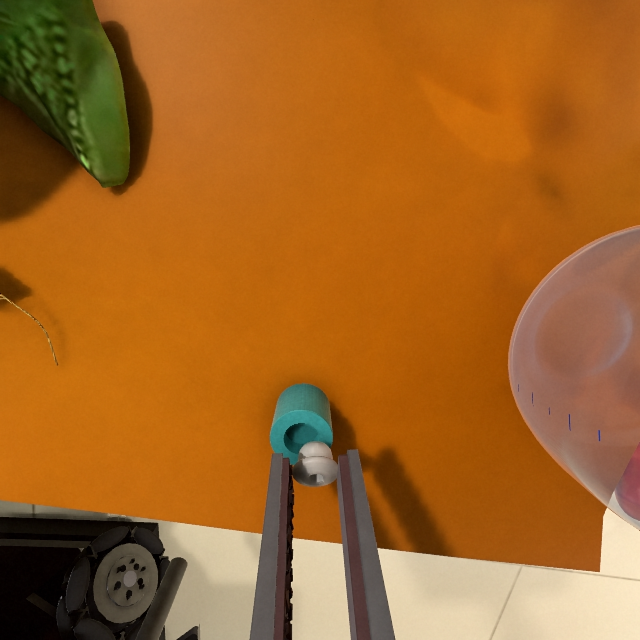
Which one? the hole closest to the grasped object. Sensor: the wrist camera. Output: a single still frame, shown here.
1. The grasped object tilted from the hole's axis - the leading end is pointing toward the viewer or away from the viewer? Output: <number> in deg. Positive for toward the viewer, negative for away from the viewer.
21
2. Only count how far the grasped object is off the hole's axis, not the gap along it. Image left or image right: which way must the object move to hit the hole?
Image left
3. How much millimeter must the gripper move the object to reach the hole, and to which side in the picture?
5 mm to the left
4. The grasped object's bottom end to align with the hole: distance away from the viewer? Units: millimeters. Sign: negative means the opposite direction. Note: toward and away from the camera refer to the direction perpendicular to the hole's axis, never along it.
-3
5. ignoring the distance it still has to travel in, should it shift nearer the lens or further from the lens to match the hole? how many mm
nearer the lens, 3 mm
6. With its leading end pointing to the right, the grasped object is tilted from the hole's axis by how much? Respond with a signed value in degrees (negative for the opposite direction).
-2
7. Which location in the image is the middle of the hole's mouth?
(301, 439)
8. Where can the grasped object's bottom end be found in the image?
(315, 448)
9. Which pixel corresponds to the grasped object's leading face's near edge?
(315, 439)
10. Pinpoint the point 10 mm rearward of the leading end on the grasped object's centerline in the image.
(315, 473)
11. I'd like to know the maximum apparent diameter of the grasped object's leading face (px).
31
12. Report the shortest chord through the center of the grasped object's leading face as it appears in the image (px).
18
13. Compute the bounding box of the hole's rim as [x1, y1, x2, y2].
[283, 423, 319, 454]
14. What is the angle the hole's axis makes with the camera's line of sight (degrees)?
35
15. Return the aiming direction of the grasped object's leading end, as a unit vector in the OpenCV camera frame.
[-0.04, -0.57, 0.82]
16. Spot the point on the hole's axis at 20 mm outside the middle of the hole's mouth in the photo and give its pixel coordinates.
(299, 475)
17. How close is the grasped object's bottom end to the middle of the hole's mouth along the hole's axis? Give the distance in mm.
2 mm
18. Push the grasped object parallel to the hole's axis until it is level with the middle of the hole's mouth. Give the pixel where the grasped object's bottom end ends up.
(314, 444)
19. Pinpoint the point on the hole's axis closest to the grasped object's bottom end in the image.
(301, 442)
